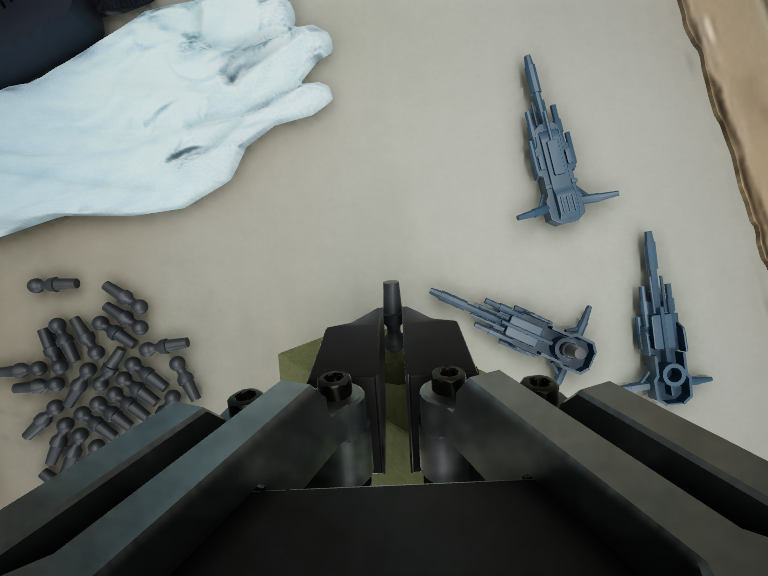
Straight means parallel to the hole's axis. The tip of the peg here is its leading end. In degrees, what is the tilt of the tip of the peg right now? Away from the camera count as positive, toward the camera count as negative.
-4°
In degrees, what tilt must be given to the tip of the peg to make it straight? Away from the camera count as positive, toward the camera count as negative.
+4°
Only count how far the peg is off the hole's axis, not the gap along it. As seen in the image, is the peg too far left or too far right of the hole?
Too far left
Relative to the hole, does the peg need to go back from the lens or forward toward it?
Forward toward the lens, 9.8 mm.
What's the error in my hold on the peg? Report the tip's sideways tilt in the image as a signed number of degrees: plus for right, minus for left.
4°
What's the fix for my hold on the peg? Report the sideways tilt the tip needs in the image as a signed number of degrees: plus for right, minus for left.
-4°
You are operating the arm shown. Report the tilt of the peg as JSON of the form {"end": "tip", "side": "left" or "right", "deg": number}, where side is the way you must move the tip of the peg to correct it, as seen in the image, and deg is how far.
{"end": "tip", "side": "left", "deg": 4}
